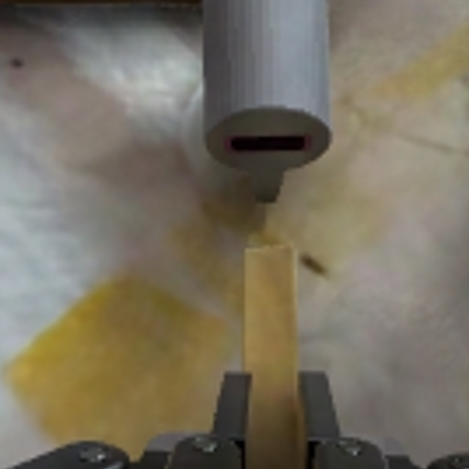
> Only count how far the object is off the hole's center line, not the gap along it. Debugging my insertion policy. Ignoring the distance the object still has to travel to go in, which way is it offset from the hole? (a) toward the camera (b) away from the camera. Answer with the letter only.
b
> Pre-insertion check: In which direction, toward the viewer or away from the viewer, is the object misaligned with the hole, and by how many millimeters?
Away from the viewer, 9 mm
